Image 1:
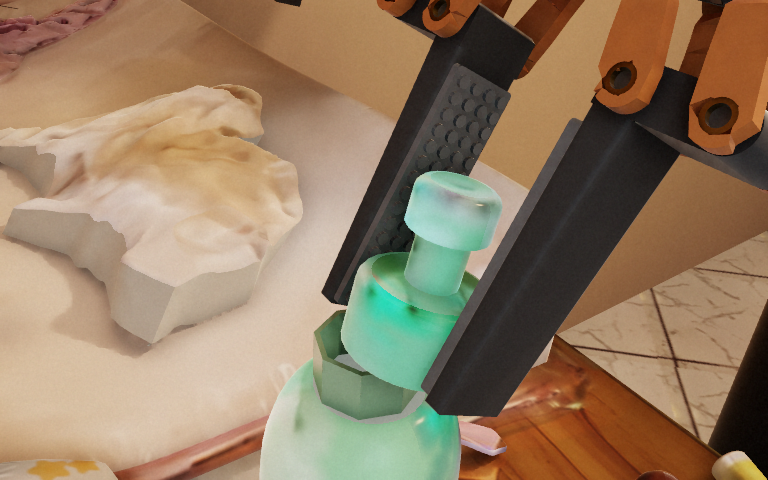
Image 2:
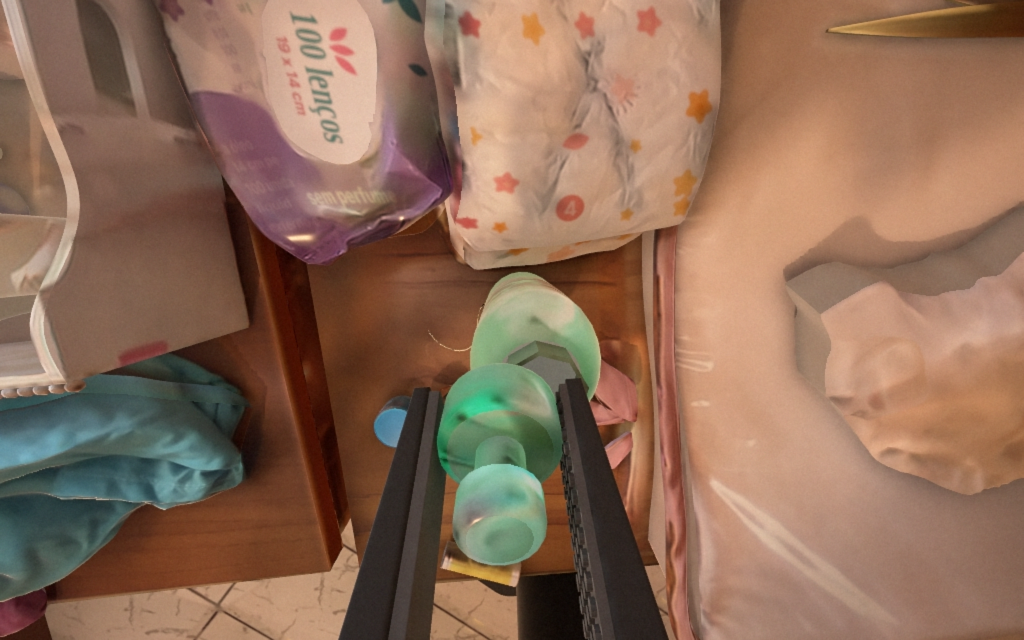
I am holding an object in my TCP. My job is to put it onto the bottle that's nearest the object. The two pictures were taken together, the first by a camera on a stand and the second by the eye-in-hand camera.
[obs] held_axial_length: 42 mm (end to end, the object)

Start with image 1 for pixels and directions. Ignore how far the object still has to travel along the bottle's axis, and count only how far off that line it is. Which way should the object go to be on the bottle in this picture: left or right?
left

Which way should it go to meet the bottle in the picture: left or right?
Left

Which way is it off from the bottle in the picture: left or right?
Right

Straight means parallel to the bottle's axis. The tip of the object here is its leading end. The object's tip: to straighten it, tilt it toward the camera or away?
Away, by 8°.

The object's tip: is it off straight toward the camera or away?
Toward, by 8°.

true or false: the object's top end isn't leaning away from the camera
false

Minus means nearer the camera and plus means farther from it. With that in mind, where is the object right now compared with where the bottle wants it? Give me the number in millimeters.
-9.7 mm

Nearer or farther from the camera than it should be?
nearer

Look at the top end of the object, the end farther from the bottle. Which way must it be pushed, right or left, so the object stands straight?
Left
